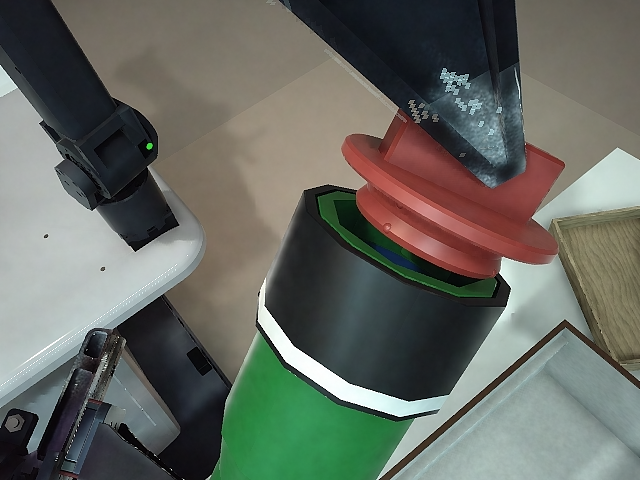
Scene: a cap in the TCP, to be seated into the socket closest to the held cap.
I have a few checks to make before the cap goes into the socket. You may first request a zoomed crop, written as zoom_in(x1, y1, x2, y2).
zoom_in(290, 70, 600, 380)
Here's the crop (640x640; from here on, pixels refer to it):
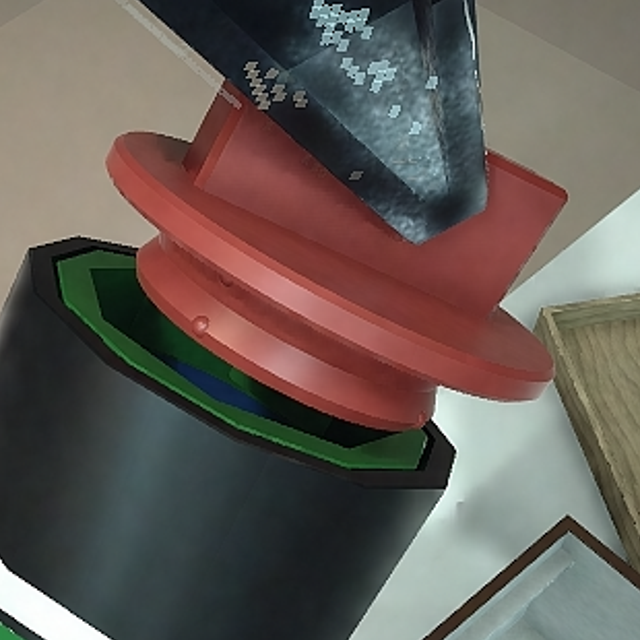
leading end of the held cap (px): (277, 338)
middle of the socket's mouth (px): (243, 348)
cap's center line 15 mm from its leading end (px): (338, 233)
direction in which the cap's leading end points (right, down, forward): [-0.42, 0.84, 0.35]
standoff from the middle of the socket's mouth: 5 mm
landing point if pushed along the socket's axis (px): (259, 371)
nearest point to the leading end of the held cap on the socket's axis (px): (260, 316)

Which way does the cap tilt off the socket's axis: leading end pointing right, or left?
left

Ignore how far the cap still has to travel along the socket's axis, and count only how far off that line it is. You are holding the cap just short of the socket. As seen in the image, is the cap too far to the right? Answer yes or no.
Yes

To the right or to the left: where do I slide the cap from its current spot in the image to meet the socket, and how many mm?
To the left, 3 mm

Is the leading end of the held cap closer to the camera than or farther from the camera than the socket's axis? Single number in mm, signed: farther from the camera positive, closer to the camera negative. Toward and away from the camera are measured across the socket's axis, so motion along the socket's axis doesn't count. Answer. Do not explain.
-5

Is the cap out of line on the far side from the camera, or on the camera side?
On the camera side, 5 mm.
